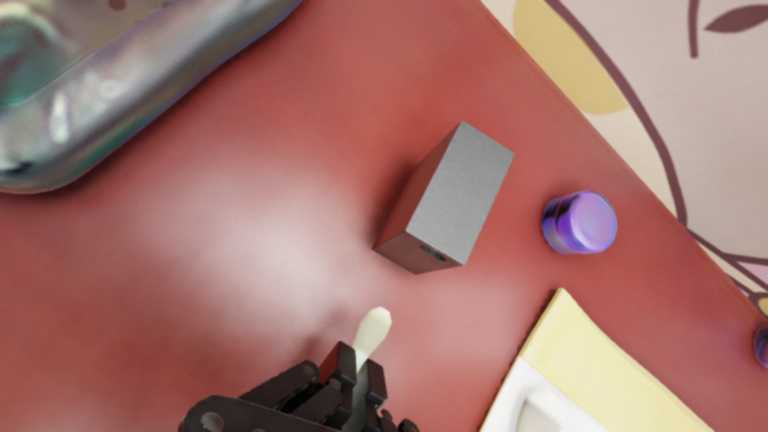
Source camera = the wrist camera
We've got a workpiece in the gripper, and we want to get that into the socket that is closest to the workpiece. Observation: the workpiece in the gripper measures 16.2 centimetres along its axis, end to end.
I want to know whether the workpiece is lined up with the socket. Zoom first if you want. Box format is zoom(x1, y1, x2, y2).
zoom(300, 210, 500, 410)
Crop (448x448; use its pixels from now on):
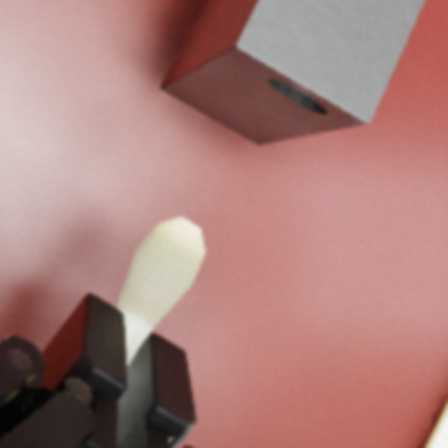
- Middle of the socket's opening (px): (297,96)
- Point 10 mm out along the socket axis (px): (273,148)
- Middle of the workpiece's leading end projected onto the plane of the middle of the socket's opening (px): (259,85)
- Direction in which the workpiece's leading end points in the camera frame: [0.52, -0.83, 0.18]
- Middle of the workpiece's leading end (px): (191,222)
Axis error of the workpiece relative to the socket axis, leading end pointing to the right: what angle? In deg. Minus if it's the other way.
4.7
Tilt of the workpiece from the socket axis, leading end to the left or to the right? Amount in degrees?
4.7° right
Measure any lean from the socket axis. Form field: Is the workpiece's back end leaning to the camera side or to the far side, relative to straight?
The back end leans 6.3° to the far side.
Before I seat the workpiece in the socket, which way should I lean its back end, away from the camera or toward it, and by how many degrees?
Toward the camera, by 6.3 degrees.
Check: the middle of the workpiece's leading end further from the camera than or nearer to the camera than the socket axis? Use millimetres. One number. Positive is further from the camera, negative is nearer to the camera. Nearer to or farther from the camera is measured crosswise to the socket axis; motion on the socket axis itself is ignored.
4.2
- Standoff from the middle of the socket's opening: 27.0 mm
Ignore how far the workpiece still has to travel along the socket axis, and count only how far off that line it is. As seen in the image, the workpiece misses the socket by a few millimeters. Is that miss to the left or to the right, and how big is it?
To the left, 6.9 mm
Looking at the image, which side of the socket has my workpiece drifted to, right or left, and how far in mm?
Left, 6.9 mm
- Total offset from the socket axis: 8.1 mm
